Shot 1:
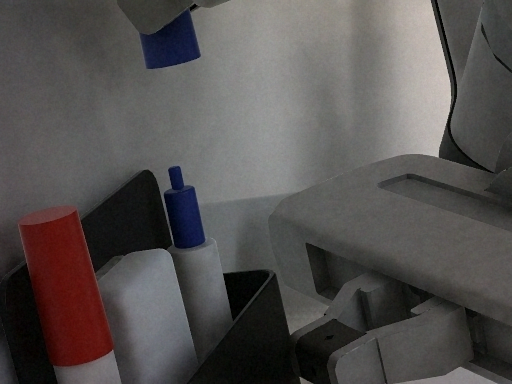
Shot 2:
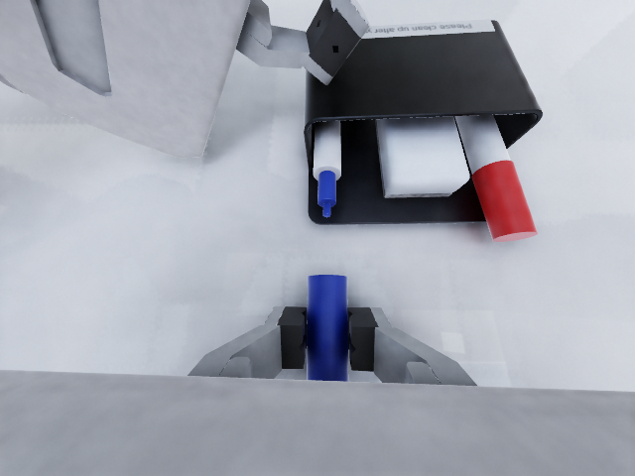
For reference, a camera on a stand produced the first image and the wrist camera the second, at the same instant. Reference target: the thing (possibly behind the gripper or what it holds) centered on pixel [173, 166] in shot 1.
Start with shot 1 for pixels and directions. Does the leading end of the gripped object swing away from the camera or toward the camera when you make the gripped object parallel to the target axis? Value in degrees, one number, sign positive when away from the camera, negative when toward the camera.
0
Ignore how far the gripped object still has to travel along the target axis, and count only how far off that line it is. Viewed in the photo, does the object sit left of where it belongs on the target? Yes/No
No
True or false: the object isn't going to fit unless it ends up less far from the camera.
False
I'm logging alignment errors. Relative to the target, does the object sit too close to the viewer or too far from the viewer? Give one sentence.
It sits too close to the viewer.
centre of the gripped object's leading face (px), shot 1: [173, 61]
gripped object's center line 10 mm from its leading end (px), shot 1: [166, 32]
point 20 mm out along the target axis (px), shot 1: [160, 110]
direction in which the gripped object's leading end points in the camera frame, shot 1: [0.21, 0.95, 0.22]
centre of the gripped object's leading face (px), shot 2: [327, 277]
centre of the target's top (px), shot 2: [326, 216]
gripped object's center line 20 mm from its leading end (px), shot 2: [327, 322]
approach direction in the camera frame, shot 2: [0.01, -0.95, 0.30]
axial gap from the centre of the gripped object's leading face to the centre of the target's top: 35.5 mm
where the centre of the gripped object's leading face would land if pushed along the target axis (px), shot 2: [326, 209]
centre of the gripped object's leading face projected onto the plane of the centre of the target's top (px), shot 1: [197, 163]
